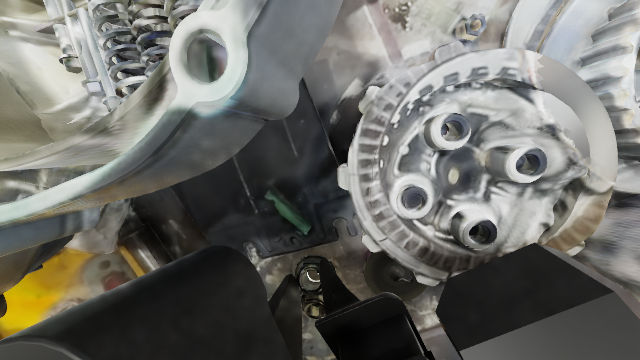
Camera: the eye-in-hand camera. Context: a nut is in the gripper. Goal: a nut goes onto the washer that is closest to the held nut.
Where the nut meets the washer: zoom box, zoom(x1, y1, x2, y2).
zoom(280, 220, 380, 320)
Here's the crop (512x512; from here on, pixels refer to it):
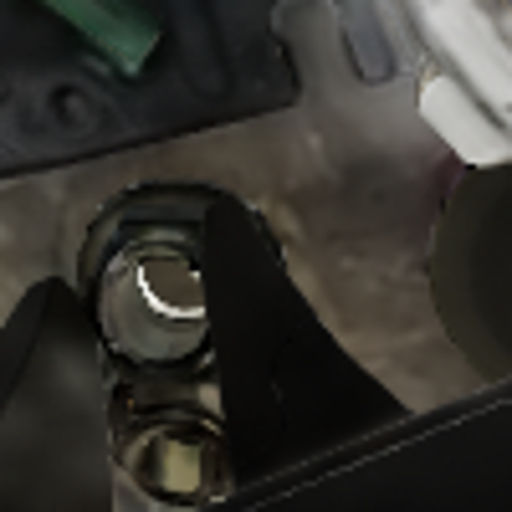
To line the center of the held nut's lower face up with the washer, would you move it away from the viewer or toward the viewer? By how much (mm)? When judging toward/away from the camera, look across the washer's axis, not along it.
away, 3.4 mm
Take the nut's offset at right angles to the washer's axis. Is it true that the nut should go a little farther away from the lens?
Yes
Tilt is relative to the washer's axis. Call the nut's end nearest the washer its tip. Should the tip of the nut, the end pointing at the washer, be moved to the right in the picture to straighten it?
No
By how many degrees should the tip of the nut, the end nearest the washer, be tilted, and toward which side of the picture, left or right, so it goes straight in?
6° to the left
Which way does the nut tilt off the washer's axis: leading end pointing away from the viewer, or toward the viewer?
away
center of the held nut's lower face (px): [176, 285]
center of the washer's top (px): [181, 281]
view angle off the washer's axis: 33°
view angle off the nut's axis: 20°
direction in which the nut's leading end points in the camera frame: [0.16, 0.09, 0.98]
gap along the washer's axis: 6.3 mm
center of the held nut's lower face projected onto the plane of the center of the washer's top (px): [183, 258]
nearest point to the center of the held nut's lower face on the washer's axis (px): [174, 309]
